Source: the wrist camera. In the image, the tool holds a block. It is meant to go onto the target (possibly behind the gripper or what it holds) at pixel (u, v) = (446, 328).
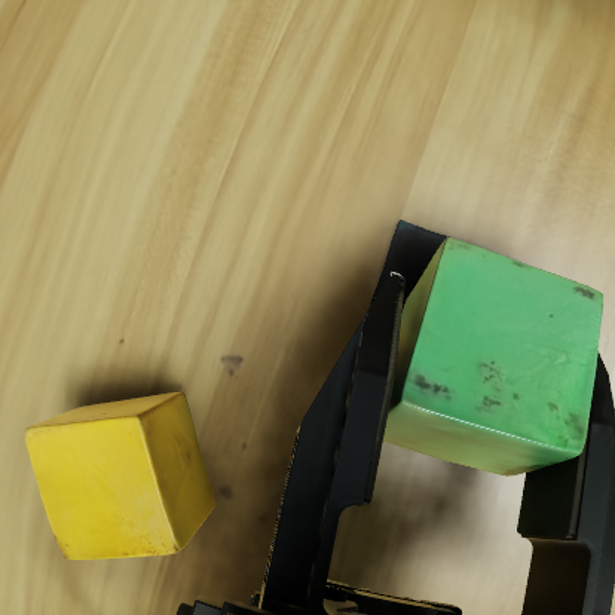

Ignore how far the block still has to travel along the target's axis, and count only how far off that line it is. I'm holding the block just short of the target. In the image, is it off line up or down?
down
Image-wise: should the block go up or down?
Up
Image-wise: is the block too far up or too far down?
Too far down
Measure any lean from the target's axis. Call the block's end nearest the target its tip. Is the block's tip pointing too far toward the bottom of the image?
Yes
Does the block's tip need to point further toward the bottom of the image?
No
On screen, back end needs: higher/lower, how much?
Lower, 23°
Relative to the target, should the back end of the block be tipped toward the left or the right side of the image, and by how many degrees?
Toward the left side, 11 degrees
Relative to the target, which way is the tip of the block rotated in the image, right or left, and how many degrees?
Left, 11 degrees
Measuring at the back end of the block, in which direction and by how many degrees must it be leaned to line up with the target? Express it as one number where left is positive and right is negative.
+11°
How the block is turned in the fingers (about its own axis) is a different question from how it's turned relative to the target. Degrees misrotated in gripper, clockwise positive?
+3°
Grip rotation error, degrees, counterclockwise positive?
-3°
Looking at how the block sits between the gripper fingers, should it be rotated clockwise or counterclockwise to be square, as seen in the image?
Counterclockwise
